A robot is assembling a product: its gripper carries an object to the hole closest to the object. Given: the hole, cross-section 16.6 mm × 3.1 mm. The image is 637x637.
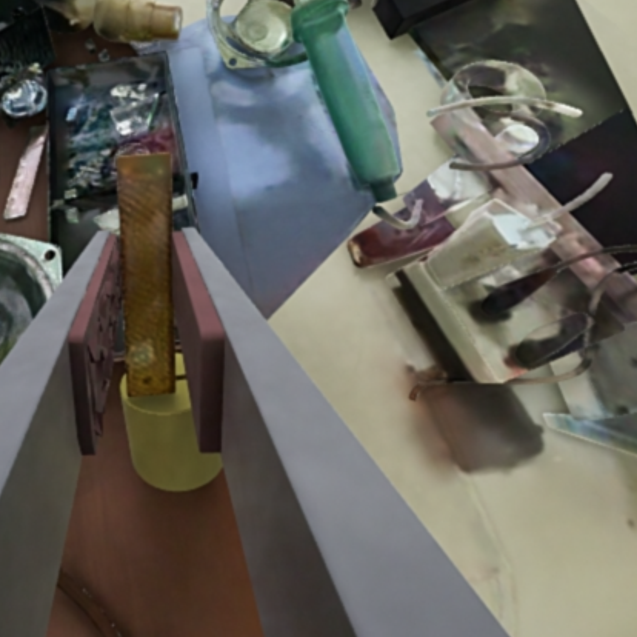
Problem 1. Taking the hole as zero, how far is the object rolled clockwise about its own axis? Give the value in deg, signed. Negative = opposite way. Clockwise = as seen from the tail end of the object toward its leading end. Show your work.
Across its leading end, its midline runs from (127, 395) to (175, 394)
Matched to the hole, that would run from (127, 396) to (175, 394)
So it's rolled about 1° clockwise
Answer: 1

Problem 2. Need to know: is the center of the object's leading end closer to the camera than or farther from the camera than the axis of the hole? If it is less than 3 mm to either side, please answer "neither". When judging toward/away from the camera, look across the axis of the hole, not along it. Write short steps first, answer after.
Leading end at (151, 395), hole at (168, 378)
Gap along the axis ≈ 1.2 mm
Pushed straight in, it lands at (151, 398)
Its miss has a component of 16.9 px closer to the camera
Scale that way ≈ 1.88 px/mm
Offset = 16.9 / 1.88 = 9.0 mm
Answer: Closer

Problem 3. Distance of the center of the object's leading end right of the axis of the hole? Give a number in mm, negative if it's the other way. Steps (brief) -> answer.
Leading end at (151, 395), hole at (168, 378)
Gap along the axis ≈ 1.2 mm
Pushed straight in, it lands at (151, 398)
Its miss has a component of 19.6 px left
Scale that way ≈ 3.04 px/mm
Offset = 19.6 / 3.04 = 6.4 mm
Answer: -6.4

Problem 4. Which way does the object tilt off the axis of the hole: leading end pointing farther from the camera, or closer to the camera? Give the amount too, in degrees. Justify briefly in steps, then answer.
Leading end at (151, 395)
50 mm back along its center line: (145, 242)
If it were straight, that would be at (127, 241)
The difference has a component of 2.4 px closer to the camera
At about 0.71 px/mm, that's 2.4 / 0.71 = 3.4 mm
Its tail end leans asin(3.4 / 50) = 4° that way, so its leading end points farther from the camera
Answer: Farther, 4°

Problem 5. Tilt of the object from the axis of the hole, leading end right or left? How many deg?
Left, 5°

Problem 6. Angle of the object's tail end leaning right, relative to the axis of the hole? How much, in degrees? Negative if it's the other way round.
5

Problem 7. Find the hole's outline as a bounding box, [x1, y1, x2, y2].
[144, 373, 193, 384]

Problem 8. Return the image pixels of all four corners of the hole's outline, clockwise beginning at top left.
(144, 379), (192, 373), (193, 378), (144, 384)

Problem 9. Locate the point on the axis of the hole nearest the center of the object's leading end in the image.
(168, 375)
